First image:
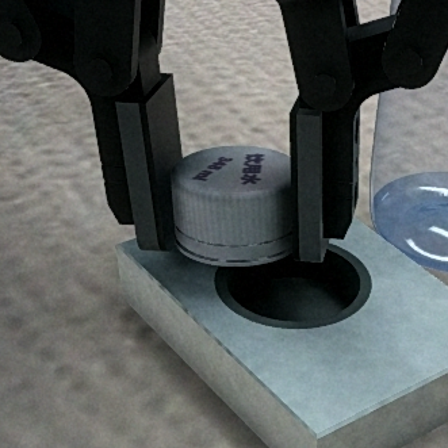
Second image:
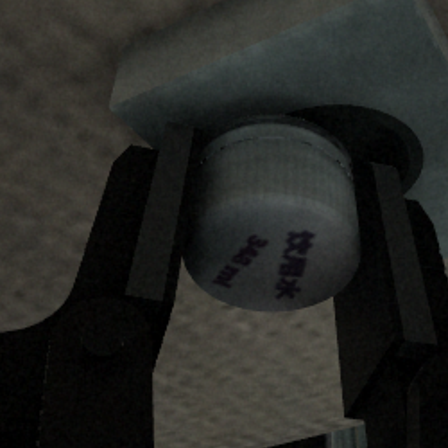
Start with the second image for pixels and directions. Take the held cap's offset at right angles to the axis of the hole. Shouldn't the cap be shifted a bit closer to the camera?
No
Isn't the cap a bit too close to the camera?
Yes
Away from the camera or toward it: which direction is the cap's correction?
Away from the camera.
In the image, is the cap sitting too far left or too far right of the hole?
Left
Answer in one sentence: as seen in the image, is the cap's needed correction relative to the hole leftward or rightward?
Its needed correction is rightward.
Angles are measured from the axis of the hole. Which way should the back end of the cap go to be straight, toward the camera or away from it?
Away from the camera, by 7°.
